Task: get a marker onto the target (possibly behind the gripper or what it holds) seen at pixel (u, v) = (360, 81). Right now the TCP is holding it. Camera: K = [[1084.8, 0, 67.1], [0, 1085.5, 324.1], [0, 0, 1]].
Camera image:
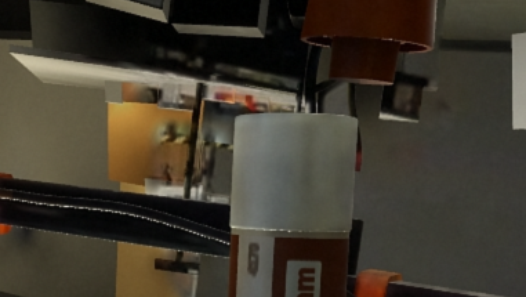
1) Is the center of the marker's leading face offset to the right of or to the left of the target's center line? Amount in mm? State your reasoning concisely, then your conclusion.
Leading end at (295, 117), target at (360, 81)
Gap along the axis ≈ 5.9 mm
Pushed straight on, it lands at (301, 76)
Its miss has a component of 59.5 px left
Scale that way ≈ 7.01 px/mm
Offset = 59.5 / 7.01 = 8.5 mm
Final answer: Left, 8.5 mm

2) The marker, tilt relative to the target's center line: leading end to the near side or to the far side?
Far side

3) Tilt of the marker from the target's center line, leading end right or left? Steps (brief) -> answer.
Leading end at (295, 117)
20 mm back along its center line: (288, 252)
If it were straight, that would be at (278, 251)
The difference has a component of 10.6 px right
At about 6.76 px/mm, that's 10.6 / 6.76 = 1.6 mm
Its back end leans asin(1.6 / 20) = 5° that way, so its leading end points left
Final answer: Left

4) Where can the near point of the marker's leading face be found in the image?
(294, 112)

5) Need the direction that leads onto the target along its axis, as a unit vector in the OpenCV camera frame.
[0.10, -0.98, -0.17]

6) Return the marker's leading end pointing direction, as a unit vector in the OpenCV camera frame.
[0.03, -0.99, -0.12]
